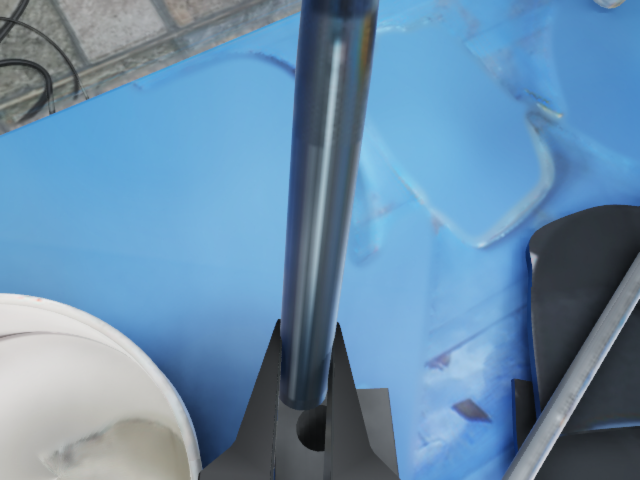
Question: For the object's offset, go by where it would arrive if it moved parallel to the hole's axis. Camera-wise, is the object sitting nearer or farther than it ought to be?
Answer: nearer
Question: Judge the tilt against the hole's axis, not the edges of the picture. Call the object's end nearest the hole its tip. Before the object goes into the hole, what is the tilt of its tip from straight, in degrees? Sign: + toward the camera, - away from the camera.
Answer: +12°
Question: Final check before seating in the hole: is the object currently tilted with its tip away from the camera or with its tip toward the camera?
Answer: It is tilted with its tip 12° toward the camera.
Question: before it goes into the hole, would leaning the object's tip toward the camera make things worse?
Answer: yes
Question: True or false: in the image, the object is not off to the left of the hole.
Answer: False
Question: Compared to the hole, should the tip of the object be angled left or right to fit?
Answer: Right.
